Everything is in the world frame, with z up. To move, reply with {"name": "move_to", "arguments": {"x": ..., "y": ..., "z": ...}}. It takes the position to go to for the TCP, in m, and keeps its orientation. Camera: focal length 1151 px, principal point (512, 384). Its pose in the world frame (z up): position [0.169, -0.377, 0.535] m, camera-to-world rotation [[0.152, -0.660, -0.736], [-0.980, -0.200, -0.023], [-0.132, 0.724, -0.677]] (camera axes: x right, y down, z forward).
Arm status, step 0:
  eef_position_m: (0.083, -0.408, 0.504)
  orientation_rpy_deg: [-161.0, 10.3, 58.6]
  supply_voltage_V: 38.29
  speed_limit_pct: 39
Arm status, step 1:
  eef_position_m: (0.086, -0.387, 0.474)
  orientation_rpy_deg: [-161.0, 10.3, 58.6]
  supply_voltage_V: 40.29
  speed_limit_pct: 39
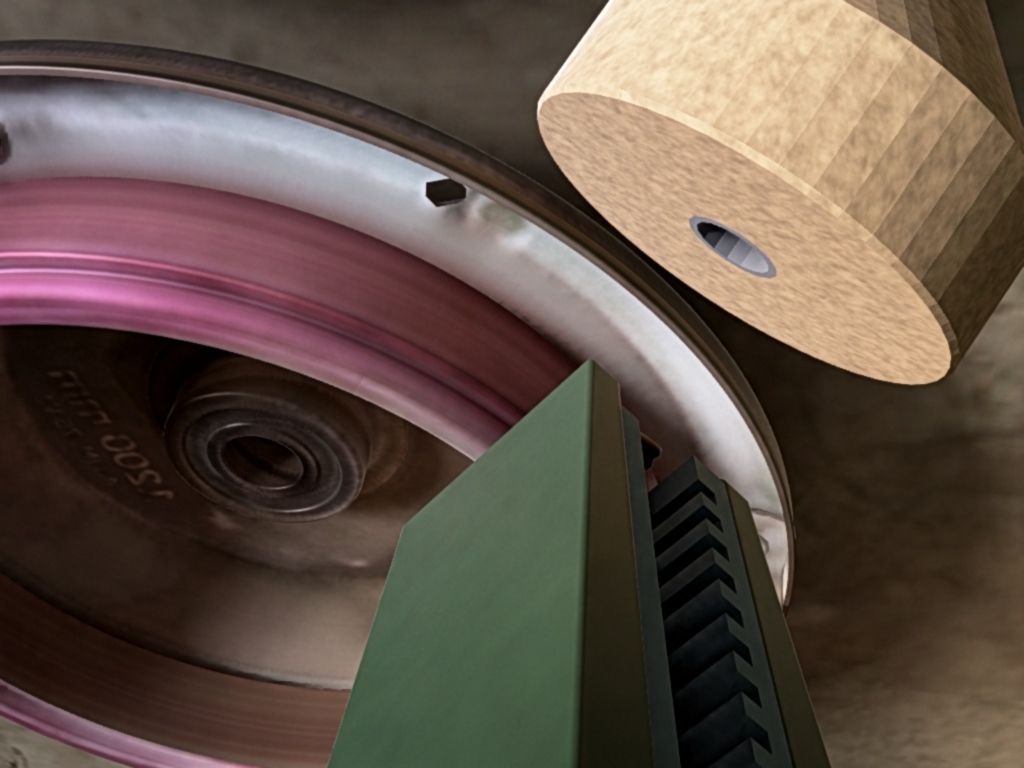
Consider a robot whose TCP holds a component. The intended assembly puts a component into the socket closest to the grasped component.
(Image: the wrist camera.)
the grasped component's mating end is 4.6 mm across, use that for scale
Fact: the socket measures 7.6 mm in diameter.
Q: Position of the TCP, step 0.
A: (0.083, -0.408, 0.504)

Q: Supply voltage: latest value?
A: 40.29 V
